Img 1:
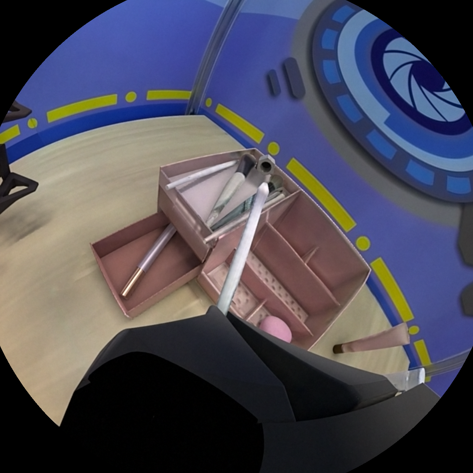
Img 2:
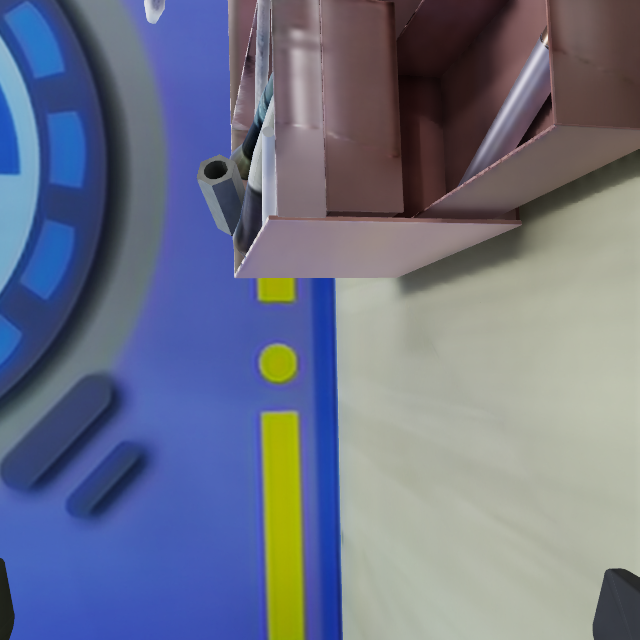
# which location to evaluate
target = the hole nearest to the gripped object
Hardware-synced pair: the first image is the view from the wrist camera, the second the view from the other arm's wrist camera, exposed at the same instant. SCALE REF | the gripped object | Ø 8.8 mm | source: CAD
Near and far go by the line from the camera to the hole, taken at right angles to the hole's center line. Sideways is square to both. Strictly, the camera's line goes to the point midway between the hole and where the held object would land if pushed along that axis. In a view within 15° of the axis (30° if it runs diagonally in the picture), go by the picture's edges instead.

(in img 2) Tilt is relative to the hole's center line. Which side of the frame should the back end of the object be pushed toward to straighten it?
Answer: Left
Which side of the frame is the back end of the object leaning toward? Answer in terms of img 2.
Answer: Right
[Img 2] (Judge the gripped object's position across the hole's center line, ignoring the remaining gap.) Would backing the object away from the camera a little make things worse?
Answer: Yes
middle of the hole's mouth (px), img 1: (265, 167)
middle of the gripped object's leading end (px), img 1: (265, 184)
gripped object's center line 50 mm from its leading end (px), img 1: (246, 239)
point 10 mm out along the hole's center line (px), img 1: (265, 168)
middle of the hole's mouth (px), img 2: (215, 169)
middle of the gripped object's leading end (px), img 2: (151, 21)
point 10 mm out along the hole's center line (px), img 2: (211, 157)
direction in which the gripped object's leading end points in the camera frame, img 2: [-0.34, 0.56, 0.75]
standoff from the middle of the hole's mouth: 94.6 mm
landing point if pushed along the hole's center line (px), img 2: (210, 169)
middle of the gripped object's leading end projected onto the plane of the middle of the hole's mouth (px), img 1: (267, 165)
